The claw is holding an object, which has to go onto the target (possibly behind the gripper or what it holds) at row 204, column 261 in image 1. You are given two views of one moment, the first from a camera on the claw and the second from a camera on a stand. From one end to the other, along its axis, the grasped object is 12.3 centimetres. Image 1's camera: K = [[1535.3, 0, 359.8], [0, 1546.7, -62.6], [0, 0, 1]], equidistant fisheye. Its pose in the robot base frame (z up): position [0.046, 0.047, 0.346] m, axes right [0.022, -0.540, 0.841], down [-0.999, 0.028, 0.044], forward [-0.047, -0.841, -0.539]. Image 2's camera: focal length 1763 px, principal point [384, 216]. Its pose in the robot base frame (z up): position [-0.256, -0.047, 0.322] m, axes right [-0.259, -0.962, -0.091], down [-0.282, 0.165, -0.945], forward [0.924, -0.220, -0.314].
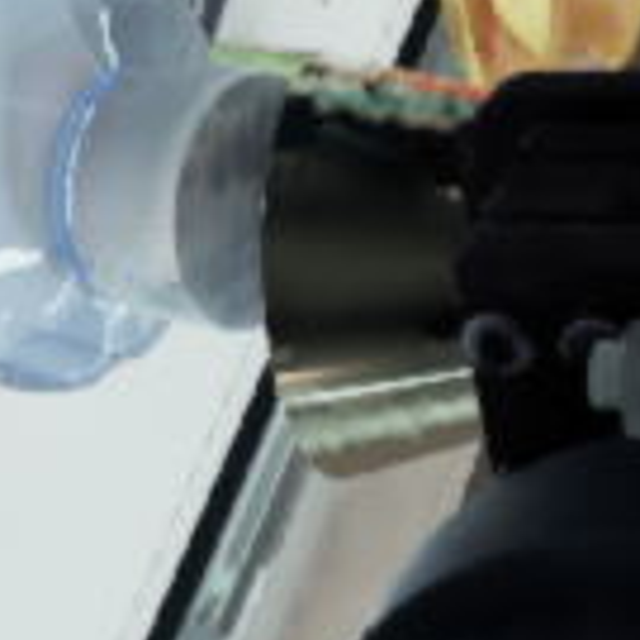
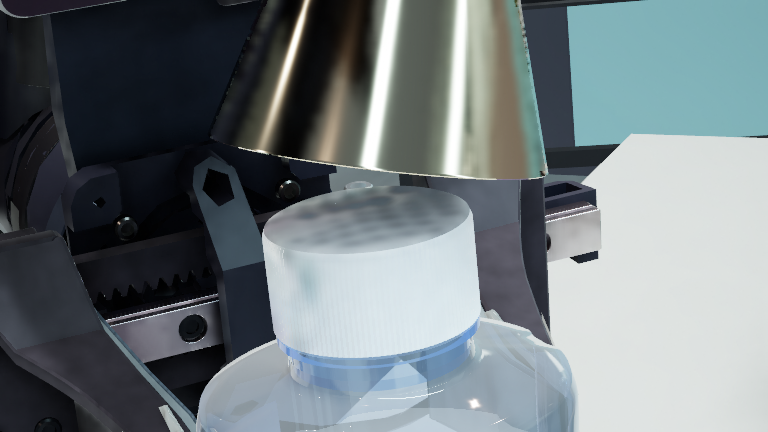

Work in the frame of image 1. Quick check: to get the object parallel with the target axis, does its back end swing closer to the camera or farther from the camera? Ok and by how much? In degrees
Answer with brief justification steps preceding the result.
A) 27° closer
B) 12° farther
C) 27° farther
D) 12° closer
If it were straight, the object would be seen about 58° from end-on
It's seen about 70° from end-on
Its back end leans 70 - 58 = 12° farther from the camera, so its leading end points closer to the camera
Final answer: D
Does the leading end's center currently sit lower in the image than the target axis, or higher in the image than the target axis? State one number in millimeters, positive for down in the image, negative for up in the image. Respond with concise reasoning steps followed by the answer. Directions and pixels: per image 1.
Leading end at [343, 266], target at [261, 204]
Gap along the axis ≈ 11.6 mm
Pushed straight on, it lands at [267, 251]
Its miss has a component of 45.7 px down in the image
Scale that way ≈ 7.91 px/mm
Offset = 45.7 / 7.91 = 5.8 mm
Final answer: 5.8
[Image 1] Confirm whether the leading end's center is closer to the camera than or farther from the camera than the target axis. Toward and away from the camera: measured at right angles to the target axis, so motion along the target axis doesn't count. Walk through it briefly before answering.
Image 1: leading end at [343, 266], target at [261, 204]
Image 2: leading end at [377, 153], target at [366, 214]
Let g be the gap along the axis, d the offset away from image 1's camera, and s the offset downward in image 1
s ≈ 5.8 mm
In image 1 it looks 11.2 mm out along the axis: 0.82 g + 0.58 d - 0.01 s = 11.2
In image 2 it looks 2.7 mm across the axis (right is positive): 1.0 d - 0.07 s = 2.7
Solving: g = 11.5 mm, d = 3.1 mm
Final answer: Farther
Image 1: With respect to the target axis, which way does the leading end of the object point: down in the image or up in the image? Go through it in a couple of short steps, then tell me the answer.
Leading end at [343, 266]
10 mm back along its center line: [421, 264]
If it were straight, that would be at [413, 279]
The difference has a component of 16.0 px up in the image
At about 8.3 px/mm, that's 16.0 / 8.3 = 1.9 mm
Its back end leans asin(1.9 / 10) = 11° that way, so its leading end points down in the image
Final answer: Down
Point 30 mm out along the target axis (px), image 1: [471, 239]
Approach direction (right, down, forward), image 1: [-0.84, -0.04, 0.54]
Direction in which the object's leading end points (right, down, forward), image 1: [-0.94, 0.09, 0.32]
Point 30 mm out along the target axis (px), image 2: [347, 29]
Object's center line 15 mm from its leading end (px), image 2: [389, 55]
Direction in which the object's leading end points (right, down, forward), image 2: [-0.11, 0.98, 0.13]
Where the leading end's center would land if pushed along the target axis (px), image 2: [384, 224]
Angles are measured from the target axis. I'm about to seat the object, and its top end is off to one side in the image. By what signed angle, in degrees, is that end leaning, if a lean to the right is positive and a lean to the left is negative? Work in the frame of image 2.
12°
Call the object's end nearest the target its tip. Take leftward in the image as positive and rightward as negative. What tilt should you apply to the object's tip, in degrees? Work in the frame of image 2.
-12°
